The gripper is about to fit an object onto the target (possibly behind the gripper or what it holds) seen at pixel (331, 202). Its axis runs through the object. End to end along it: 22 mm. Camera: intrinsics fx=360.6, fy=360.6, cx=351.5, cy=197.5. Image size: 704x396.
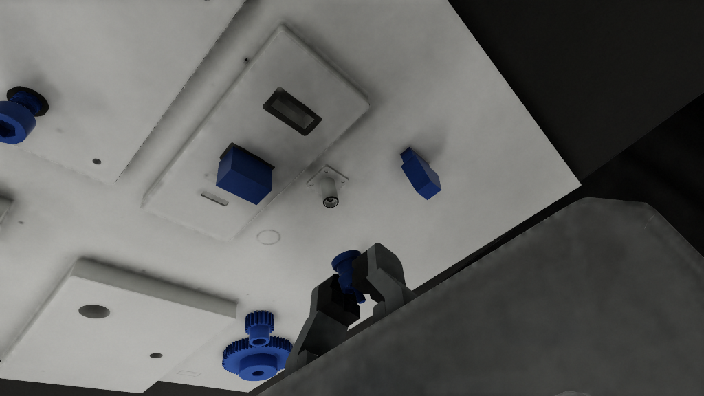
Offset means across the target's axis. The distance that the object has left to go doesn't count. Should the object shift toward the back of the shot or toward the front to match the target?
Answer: Toward the front

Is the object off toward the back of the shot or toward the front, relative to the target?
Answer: Toward the back

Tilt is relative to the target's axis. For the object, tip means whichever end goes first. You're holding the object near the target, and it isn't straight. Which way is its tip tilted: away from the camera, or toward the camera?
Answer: toward

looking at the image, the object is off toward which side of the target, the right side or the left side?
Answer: the right side

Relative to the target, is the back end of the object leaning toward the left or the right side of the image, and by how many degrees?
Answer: Toward the right side, 10 degrees
